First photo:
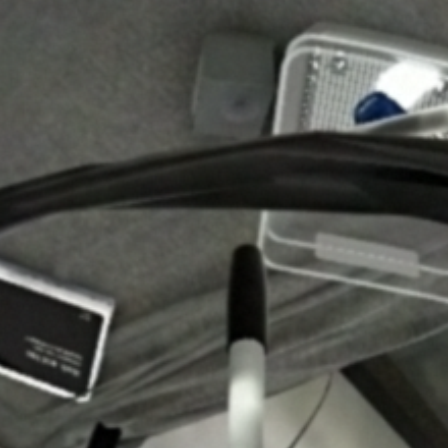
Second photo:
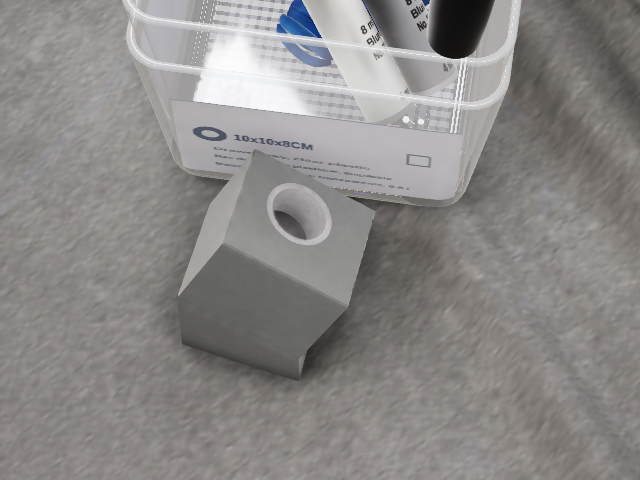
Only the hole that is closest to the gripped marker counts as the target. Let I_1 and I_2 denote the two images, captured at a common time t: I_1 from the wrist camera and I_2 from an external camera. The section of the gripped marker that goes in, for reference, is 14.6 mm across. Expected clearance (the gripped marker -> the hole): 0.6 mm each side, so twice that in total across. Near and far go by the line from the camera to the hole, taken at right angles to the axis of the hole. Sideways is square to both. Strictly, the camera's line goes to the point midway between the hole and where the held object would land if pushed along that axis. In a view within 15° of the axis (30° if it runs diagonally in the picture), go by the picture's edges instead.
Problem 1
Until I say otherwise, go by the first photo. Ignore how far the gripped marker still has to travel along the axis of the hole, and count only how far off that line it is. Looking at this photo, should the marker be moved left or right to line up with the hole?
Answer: It should be moved left.
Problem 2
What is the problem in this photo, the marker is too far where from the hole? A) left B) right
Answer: B
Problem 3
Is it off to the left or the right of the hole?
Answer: right
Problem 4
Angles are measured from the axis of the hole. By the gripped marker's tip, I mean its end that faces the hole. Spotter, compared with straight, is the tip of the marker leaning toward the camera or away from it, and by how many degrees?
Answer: Away from the camera, 20.2°
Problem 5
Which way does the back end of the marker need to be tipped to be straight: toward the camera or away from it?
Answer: The back end needs to be tipped away from the camera.
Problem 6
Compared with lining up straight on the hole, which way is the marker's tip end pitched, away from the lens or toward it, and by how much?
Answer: Away from the lens, 20.2°
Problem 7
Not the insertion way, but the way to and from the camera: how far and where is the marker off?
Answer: 2 mm too far from the camera
